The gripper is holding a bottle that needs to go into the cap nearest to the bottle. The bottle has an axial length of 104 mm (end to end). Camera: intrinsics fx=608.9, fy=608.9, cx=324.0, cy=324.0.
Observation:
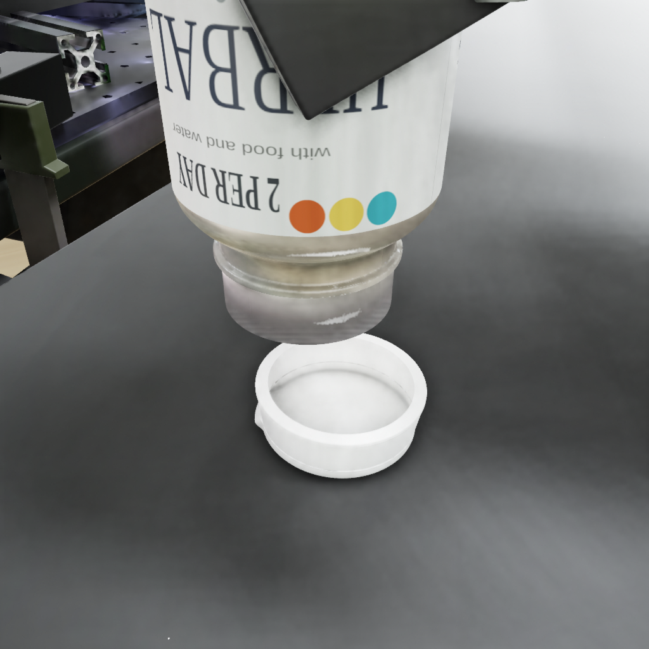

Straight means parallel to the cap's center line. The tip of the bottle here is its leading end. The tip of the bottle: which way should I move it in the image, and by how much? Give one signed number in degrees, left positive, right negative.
2°
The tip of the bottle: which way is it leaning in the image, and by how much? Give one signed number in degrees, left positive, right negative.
-2°
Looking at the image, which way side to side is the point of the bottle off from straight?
Right
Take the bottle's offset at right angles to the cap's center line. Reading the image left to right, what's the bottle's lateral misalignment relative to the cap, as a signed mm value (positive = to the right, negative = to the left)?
-8 mm
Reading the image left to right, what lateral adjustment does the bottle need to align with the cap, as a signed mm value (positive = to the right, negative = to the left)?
+8 mm
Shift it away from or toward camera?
Away
